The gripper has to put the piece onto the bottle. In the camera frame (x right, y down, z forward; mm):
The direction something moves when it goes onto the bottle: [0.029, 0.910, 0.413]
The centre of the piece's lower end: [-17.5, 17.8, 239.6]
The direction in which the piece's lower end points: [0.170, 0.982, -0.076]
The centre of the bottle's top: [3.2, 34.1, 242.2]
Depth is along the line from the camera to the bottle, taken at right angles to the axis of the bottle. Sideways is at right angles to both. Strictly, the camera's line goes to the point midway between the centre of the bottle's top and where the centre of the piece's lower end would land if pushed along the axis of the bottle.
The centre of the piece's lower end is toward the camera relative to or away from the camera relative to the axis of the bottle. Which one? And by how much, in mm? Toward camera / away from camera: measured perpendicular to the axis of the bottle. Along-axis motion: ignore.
5.4 mm away

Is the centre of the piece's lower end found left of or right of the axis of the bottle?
left

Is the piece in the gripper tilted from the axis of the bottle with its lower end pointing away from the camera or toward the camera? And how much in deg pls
29 deg toward

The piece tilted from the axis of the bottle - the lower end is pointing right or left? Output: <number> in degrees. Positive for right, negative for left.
7
